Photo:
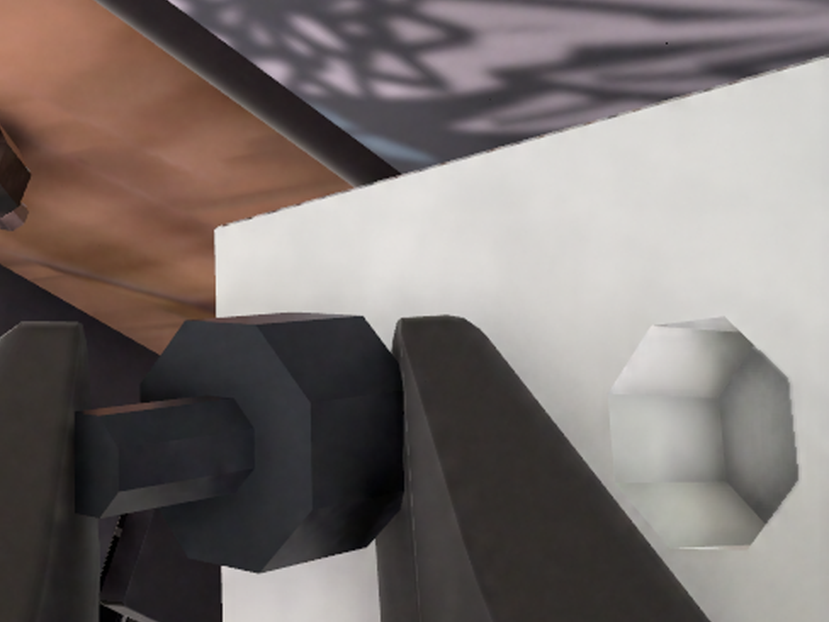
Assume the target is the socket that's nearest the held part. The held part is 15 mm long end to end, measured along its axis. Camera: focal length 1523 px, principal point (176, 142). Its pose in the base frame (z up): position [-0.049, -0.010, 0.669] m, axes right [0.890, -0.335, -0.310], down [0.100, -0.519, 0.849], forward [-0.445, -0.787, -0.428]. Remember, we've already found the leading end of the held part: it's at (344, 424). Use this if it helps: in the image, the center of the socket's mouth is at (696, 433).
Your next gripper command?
Swing the held part's back end 6.4° up in the image and 10.8° away from the camera, pivoting on its leading end. Shift the held part 2.3 mm towards the camera. Then slide it straight in.
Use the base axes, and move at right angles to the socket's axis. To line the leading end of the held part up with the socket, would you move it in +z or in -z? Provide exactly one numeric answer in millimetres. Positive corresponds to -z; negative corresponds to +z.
-0.3
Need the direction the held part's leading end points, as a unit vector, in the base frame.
[0.35, -0.79, -0.50]
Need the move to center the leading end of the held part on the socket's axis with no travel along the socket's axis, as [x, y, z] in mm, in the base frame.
[2.0, 1.2, 0.3]
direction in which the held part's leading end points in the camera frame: [0.73, 0.02, 0.68]
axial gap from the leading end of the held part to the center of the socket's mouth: 19.9 mm
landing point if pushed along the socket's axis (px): (658, 429)
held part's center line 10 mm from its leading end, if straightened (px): (145, 421)
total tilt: 12.5°
